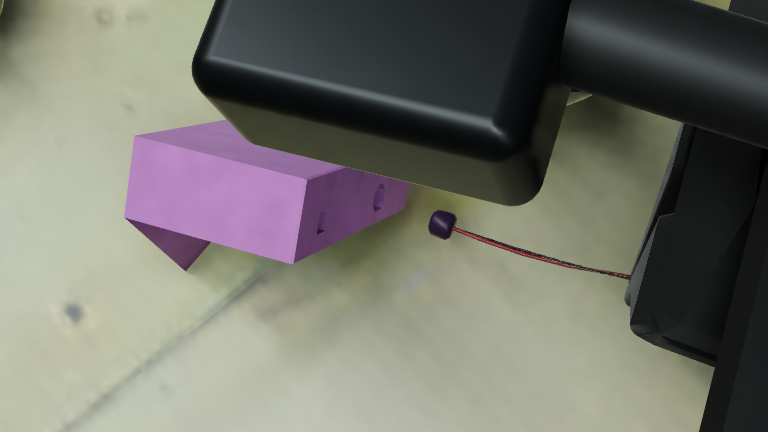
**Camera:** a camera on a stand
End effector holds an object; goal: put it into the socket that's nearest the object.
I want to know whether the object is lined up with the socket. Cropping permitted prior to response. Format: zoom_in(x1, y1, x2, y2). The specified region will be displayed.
zoom_in(300, 100, 520, 320)
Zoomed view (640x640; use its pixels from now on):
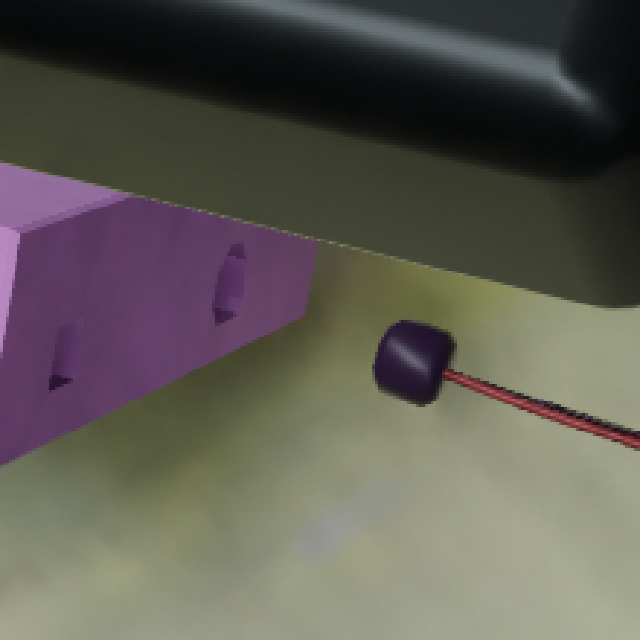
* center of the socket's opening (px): [231, 282]
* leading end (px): [383, 353]
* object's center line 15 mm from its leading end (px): [564, 413]
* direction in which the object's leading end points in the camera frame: [-0.92, -0.31, 0.25]
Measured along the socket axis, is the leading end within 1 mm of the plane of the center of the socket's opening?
no
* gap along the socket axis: 14 mm
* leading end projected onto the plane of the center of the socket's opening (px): [219, 311]
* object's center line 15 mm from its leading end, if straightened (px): [566, 400]
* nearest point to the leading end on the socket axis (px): [395, 323]
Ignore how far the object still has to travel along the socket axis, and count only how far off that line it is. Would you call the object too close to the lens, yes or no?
Yes
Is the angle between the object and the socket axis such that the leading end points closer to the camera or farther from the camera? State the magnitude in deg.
3 degrees closer
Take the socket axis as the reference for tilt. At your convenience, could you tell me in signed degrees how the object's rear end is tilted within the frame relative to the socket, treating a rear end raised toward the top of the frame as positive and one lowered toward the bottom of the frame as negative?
-4°
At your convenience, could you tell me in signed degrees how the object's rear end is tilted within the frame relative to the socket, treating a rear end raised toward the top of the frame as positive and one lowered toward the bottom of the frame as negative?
-4°
